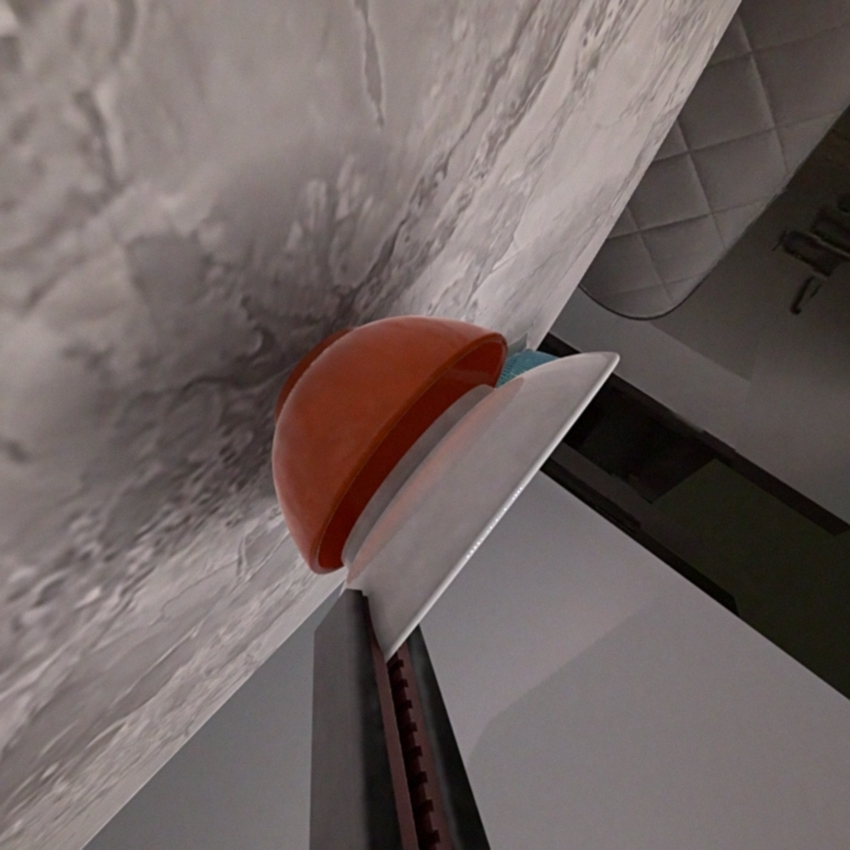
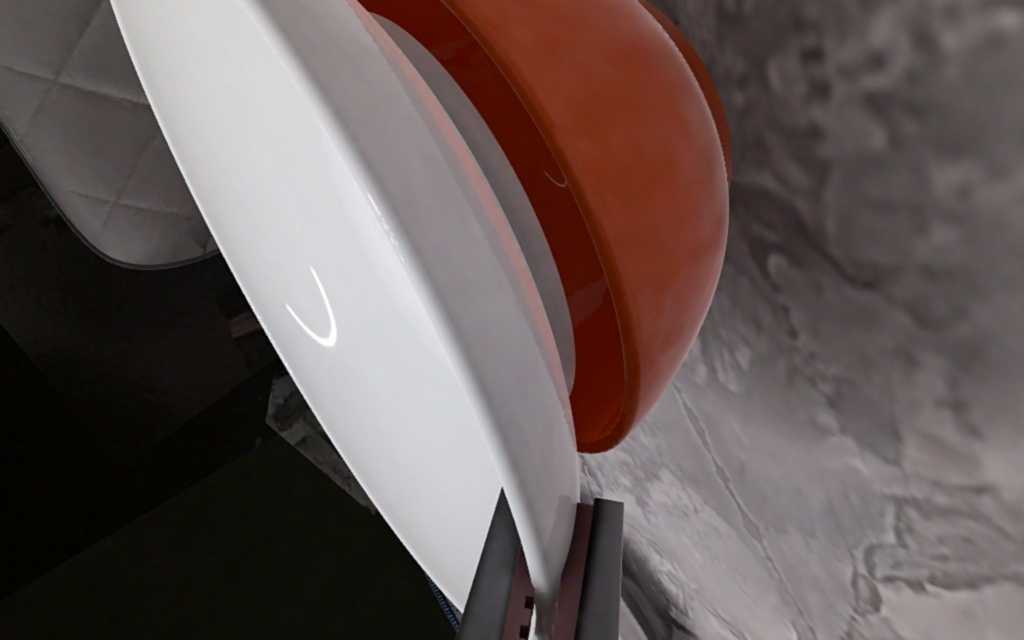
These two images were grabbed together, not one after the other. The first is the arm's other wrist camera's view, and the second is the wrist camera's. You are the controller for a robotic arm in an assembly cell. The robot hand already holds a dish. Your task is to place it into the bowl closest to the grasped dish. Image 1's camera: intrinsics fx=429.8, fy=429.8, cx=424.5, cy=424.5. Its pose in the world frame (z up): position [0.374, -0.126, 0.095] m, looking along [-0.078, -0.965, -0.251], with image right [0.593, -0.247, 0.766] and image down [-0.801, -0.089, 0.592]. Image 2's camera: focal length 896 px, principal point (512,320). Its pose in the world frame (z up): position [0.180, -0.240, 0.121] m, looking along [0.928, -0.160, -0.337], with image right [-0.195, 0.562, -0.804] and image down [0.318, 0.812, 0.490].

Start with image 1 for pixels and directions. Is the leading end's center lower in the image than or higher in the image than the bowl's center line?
lower
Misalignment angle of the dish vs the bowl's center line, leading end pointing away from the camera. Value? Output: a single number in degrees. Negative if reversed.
-1
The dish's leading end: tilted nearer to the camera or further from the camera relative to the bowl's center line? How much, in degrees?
nearer, 1 deg
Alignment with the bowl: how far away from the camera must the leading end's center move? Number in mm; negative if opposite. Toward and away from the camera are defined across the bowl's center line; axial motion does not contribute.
1
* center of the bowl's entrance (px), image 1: (421,459)
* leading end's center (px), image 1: (420,474)
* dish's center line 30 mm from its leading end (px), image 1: (481,524)
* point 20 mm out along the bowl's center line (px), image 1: (460,490)
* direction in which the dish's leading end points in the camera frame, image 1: [-0.76, -0.60, 0.24]
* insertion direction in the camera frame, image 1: [-0.77, -0.59, 0.25]
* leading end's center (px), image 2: (441,226)
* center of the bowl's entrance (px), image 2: (449,220)
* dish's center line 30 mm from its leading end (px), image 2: (308,296)
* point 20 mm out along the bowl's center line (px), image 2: (366,265)
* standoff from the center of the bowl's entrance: 4 mm
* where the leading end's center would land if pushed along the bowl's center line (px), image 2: (457,217)
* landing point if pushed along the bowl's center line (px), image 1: (413,468)
